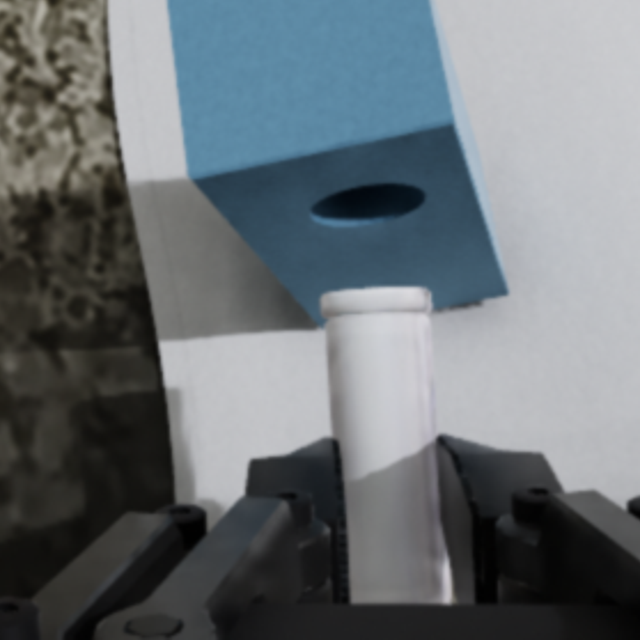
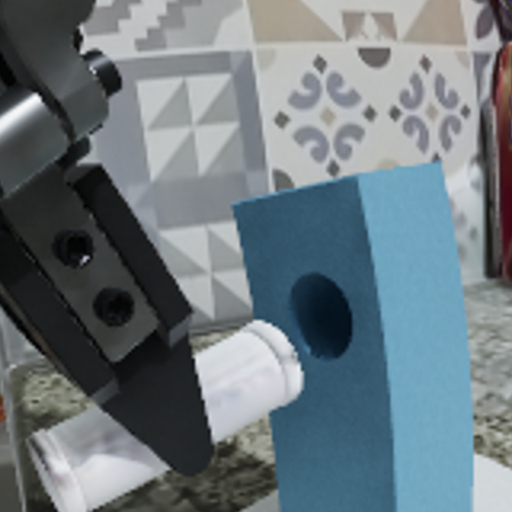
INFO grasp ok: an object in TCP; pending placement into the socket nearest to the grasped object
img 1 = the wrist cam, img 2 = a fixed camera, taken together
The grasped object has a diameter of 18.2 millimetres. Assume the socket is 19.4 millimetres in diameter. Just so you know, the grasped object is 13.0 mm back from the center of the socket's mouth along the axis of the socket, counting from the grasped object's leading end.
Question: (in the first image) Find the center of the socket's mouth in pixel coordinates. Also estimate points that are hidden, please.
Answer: (367, 205)

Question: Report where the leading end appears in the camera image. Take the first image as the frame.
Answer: (374, 292)

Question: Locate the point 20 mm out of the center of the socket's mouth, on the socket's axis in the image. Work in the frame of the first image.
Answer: (388, 322)

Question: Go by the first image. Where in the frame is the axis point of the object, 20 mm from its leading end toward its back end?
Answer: (383, 416)

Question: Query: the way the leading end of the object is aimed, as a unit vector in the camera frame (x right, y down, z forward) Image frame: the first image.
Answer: [-0.04, -0.97, 0.23]

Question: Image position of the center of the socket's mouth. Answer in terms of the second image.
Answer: (319, 317)

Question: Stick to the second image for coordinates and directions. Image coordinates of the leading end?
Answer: (275, 360)

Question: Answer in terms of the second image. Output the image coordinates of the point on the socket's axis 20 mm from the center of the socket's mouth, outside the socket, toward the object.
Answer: (251, 341)

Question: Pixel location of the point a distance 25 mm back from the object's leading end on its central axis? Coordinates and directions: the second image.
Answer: (176, 415)

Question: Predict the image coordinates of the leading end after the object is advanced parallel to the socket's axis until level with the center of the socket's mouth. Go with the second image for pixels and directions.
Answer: (316, 343)

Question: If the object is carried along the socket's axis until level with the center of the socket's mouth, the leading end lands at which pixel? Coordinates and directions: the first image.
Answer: (361, 218)

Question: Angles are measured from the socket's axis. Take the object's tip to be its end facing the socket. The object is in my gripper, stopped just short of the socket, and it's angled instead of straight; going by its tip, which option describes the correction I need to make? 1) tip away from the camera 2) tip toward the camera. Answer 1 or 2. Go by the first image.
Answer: 1

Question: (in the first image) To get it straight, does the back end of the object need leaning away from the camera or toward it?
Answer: Toward the camera

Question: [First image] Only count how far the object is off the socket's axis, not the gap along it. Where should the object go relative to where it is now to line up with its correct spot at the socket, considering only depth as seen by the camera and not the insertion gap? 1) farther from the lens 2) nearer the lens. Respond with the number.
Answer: 2

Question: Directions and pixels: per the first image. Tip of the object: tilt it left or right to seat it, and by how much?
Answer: Left by 6°

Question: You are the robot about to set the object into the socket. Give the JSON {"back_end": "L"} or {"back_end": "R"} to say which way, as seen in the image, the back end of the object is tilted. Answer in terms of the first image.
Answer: {"back_end": "L"}
